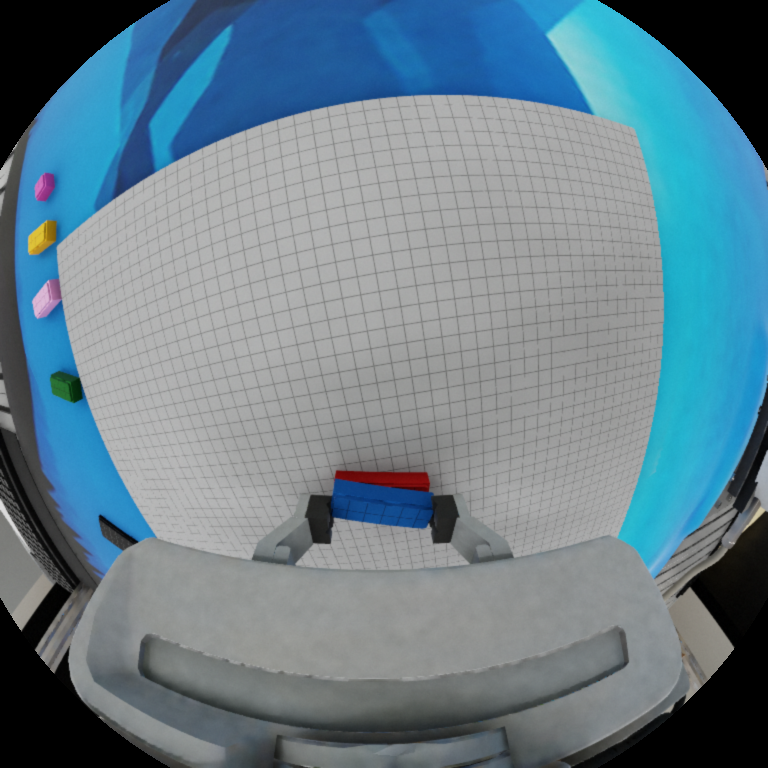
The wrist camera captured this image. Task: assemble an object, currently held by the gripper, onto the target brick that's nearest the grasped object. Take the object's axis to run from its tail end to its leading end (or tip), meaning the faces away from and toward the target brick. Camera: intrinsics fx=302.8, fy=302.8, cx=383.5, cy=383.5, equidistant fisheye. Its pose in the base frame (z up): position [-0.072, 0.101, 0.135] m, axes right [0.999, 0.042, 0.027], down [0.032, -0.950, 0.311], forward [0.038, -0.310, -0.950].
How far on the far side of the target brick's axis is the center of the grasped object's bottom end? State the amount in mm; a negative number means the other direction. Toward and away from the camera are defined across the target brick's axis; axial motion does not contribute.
-3

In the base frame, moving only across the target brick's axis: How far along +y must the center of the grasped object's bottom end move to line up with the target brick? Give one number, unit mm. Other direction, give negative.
-3

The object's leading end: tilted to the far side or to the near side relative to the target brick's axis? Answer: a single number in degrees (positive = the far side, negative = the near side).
-4

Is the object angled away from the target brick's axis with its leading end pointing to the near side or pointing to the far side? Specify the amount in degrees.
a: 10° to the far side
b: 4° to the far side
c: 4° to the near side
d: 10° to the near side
c

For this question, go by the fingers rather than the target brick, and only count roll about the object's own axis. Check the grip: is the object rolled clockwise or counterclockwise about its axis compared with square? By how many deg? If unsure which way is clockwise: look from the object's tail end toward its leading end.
Clockwise, 12°

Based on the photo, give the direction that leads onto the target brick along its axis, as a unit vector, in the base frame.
[0.00, 0.00, -1.00]

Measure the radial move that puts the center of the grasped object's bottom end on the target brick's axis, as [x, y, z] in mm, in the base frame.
[0.1, -2.8, 0.0]

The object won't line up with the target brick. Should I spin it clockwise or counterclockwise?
Spin it 10° counterclockwise.

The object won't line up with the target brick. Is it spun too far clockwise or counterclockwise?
It's spun 10° too far clockwise.

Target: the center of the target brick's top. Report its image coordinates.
(381, 497)

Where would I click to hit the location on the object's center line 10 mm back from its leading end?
(382, 512)

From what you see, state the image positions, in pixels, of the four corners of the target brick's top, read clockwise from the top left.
(335, 485), (428, 486), (425, 507), (336, 506)

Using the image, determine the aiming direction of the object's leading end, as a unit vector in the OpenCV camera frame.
[-0.03, -0.38, 0.92]

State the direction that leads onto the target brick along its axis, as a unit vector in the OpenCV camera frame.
[-0.03, -0.31, 0.95]

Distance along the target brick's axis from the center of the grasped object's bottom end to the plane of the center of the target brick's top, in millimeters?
4 mm

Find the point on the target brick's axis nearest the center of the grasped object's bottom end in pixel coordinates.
(381, 502)

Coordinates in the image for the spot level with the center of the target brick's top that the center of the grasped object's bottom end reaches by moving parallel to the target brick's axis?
(381, 493)

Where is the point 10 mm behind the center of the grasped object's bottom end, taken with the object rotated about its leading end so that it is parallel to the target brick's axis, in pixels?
(382, 511)
